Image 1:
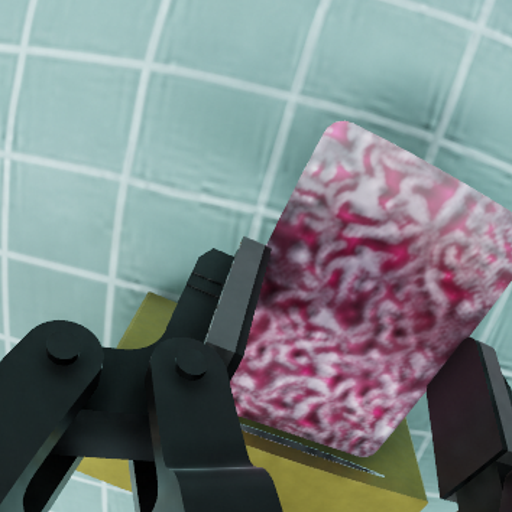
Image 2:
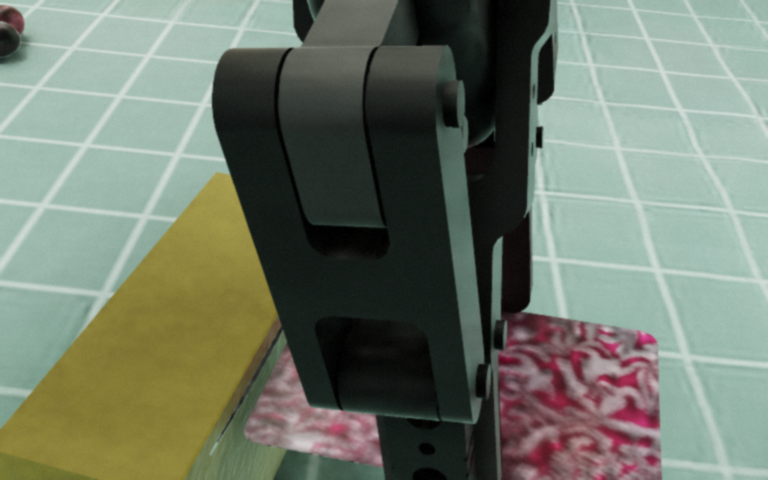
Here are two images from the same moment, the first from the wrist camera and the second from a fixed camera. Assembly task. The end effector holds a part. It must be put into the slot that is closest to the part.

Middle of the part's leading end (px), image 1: x=285, y=432
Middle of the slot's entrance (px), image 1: x=291, y=444
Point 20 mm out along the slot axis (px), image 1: x=322, y=397
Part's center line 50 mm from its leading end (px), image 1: x=368, y=302
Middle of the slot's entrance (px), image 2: x=268, y=353
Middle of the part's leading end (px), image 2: x=281, y=352
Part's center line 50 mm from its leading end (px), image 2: x=493, y=389
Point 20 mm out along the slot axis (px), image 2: x=350, y=373
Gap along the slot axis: 2 mm
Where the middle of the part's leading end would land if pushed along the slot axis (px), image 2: x=272, y=350
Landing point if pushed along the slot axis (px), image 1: x=282, y=437

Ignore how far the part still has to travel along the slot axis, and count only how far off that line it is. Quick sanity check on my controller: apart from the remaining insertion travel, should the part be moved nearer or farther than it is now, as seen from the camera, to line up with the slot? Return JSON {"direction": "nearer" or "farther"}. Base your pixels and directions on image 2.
{"direction": "nearer"}

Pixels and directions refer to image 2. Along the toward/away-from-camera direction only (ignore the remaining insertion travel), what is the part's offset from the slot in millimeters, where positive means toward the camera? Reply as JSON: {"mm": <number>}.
{"mm": -3}

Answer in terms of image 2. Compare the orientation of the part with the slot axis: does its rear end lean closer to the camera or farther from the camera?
Closer

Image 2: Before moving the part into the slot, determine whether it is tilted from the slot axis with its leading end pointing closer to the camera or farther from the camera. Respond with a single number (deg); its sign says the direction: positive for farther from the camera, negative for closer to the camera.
2

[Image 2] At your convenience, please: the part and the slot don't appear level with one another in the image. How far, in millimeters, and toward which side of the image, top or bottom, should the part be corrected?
Toward the bottom, 1 mm

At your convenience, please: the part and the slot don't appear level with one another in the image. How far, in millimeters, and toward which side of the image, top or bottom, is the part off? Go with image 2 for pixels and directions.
Toward the top, 1 mm

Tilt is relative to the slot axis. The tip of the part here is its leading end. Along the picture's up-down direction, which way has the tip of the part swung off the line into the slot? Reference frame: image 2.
Downward

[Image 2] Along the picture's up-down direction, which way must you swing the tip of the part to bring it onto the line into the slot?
Upward
